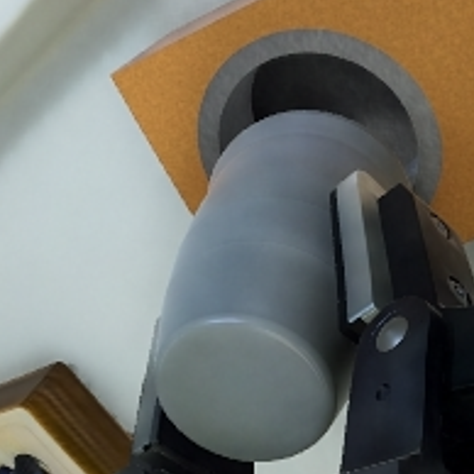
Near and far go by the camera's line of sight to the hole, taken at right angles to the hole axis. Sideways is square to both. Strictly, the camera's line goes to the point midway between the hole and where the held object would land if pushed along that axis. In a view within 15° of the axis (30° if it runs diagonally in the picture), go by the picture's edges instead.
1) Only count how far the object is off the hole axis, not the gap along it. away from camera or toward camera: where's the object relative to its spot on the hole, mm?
away from camera, 9.3 mm

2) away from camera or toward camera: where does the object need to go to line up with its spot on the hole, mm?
toward camera, 9.3 mm

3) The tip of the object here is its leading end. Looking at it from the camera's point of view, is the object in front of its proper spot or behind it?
behind

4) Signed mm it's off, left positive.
-4.9 mm

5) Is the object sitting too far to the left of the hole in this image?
No

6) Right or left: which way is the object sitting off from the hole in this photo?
right

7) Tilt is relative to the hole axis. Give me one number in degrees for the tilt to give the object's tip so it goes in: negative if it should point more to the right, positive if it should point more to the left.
-2°

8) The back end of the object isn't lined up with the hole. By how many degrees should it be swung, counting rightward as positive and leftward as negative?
-2°

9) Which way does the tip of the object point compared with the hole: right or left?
Left

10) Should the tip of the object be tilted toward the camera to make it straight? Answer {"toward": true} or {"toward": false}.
{"toward": true}

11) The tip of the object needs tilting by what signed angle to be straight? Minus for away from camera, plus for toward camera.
+8°

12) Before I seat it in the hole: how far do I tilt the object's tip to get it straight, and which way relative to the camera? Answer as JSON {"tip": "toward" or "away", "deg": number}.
{"tip": "toward", "deg": 8}
